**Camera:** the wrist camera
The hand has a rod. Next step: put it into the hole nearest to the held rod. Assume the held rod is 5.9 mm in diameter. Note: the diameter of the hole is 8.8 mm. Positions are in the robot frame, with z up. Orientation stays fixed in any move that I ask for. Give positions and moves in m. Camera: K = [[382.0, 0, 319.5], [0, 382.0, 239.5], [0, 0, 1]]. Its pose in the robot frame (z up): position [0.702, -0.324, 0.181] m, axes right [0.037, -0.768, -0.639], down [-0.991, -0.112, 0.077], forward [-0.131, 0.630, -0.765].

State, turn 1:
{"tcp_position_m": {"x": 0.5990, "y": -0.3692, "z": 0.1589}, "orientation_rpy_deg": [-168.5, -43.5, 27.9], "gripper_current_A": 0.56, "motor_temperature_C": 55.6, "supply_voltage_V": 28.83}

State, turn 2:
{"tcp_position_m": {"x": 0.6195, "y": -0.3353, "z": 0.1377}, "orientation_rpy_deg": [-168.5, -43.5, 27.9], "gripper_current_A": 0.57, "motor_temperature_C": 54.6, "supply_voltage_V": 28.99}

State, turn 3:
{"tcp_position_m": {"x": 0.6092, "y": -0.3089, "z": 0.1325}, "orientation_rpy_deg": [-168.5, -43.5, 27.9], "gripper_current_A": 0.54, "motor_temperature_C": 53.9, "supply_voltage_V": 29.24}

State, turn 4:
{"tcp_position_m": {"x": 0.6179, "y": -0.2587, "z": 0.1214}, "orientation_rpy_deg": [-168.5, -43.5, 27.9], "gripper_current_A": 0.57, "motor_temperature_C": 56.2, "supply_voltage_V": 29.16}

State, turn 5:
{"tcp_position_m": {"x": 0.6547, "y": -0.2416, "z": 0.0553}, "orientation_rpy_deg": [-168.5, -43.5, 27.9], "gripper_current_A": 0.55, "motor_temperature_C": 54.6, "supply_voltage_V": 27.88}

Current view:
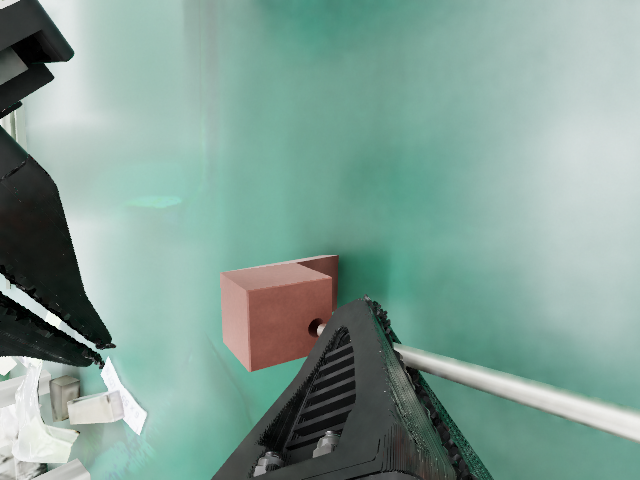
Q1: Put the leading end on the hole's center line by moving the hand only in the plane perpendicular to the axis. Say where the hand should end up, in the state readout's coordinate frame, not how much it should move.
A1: {"x": 0.6533, "y": -0.2421, "z": 0.0539}
